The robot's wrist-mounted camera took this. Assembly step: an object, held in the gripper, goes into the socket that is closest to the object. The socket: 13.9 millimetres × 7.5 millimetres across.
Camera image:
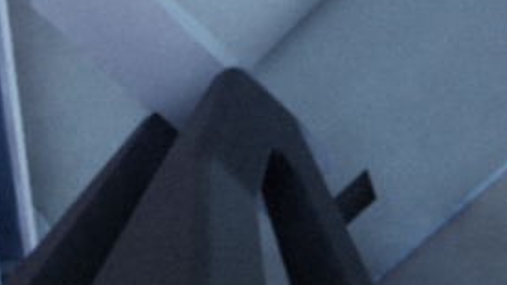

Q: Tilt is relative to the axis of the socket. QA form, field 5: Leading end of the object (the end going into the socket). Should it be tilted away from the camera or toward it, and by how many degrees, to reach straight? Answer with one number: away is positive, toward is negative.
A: -2.5°
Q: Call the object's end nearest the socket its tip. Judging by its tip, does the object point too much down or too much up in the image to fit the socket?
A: down
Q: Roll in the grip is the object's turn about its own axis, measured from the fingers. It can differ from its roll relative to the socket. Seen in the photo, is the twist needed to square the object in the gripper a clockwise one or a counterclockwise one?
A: It's a clockwise twist.
